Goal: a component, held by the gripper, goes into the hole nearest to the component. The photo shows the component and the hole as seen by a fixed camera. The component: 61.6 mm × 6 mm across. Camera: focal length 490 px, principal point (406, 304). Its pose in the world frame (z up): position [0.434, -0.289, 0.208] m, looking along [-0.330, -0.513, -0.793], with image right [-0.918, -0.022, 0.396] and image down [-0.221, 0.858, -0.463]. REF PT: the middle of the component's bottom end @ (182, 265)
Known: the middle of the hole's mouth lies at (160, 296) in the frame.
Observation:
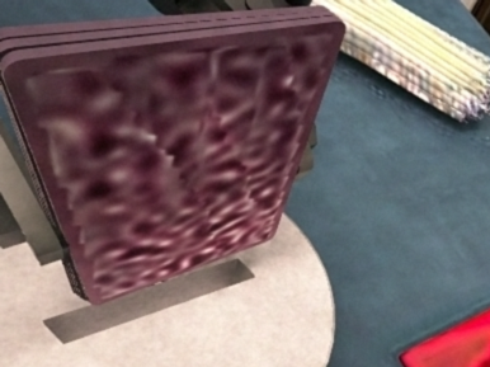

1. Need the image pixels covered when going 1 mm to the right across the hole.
3.3
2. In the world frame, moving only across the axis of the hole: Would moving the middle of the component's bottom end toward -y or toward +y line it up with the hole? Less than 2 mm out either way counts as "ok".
+y
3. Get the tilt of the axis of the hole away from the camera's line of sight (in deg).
28.5°
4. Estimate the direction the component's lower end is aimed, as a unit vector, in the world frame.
[0.02, -0.09, -1.00]
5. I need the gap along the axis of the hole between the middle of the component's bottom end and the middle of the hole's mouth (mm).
16 mm
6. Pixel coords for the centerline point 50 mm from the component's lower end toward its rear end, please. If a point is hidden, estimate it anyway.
(188, 172)
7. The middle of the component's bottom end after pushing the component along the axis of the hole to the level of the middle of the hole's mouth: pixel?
(180, 289)
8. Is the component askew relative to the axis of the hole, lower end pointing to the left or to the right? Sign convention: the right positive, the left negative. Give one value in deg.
0.3
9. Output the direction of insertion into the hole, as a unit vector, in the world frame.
[0.00, 0.00, -1.00]
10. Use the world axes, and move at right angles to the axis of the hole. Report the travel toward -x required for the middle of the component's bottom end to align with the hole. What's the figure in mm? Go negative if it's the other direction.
-5
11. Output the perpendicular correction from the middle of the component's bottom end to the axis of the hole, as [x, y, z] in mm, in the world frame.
[5.5, 4.3, 0.0]
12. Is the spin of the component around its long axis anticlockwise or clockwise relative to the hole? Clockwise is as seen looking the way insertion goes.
anticlockwise
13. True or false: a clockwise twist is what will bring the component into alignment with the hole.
True
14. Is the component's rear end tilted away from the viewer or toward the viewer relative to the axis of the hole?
toward
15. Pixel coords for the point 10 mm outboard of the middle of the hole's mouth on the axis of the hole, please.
(160, 281)
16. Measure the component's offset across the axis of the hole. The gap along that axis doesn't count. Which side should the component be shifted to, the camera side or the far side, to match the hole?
The camera side, 3 mm.
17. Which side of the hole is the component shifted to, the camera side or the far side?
The far side, 3 mm.
